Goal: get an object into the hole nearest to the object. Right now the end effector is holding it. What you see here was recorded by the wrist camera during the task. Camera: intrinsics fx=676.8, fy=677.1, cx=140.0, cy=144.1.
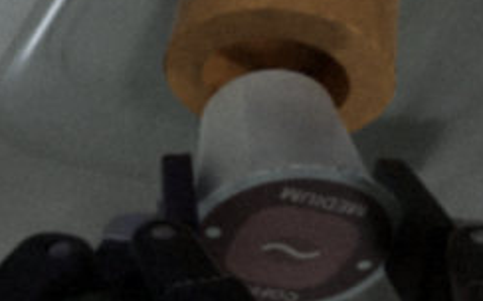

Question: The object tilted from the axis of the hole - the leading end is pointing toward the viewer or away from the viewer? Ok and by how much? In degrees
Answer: away, 18°
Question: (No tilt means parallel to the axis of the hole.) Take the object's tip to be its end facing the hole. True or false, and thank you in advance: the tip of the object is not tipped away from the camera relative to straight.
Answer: False
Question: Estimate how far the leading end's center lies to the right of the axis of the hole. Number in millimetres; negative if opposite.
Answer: 0
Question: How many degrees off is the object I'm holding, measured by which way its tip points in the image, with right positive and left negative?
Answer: -12°
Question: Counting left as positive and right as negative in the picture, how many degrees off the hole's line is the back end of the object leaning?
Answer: -12°
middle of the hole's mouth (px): (274, 84)
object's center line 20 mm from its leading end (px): (276, 174)
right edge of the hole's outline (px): (349, 94)
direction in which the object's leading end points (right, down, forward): [0.02, -0.67, 0.74]
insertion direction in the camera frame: [0.21, -0.85, 0.48]
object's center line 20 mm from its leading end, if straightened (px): (257, 187)
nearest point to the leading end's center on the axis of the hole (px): (268, 123)
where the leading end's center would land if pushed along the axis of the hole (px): (273, 83)
